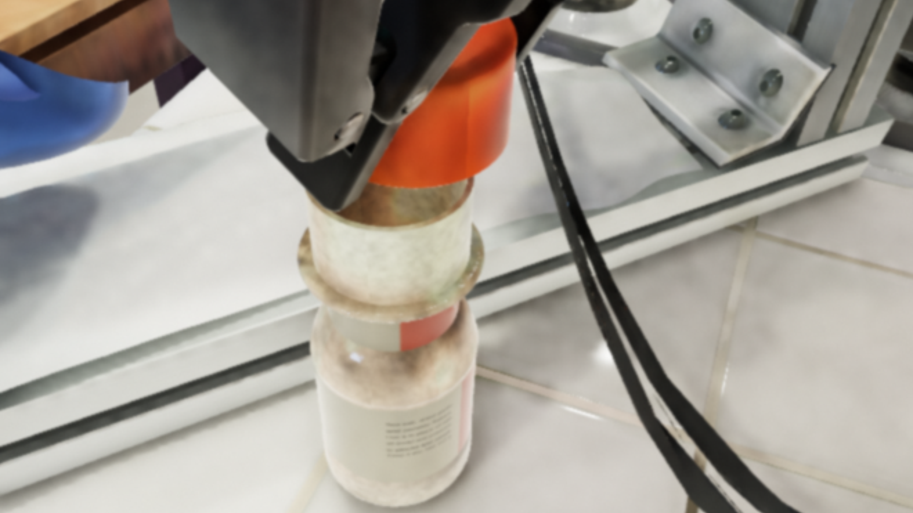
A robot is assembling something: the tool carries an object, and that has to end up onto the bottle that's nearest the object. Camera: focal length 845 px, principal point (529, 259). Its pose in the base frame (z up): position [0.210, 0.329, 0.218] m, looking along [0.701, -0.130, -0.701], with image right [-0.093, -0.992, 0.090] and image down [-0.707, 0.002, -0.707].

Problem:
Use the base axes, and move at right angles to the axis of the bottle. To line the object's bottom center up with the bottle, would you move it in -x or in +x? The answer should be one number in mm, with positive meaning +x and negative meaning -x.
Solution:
-5
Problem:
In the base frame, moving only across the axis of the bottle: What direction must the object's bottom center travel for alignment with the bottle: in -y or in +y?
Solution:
+y
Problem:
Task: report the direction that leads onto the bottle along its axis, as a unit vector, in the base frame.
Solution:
[0.00, 0.00, -1.00]
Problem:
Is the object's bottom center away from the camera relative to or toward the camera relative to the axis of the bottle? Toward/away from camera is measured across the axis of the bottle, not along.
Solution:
Away
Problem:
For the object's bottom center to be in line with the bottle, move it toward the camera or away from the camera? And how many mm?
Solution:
Toward, 5 mm
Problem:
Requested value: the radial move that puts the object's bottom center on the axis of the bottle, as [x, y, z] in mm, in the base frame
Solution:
[-5.2, 5.2, 0.0]
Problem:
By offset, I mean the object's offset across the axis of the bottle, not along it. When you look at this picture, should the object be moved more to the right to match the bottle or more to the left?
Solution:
left
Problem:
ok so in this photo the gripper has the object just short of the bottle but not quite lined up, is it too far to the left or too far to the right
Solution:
too far to the right
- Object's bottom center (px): (413, 127)
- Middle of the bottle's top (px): (389, 174)
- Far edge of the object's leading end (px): (411, 74)
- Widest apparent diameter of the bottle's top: 171 px
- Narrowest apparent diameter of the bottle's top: 107 px
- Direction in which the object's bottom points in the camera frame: [-0.08, 0.71, 0.70]
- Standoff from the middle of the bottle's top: 9 mm
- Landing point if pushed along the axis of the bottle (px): (413, 159)
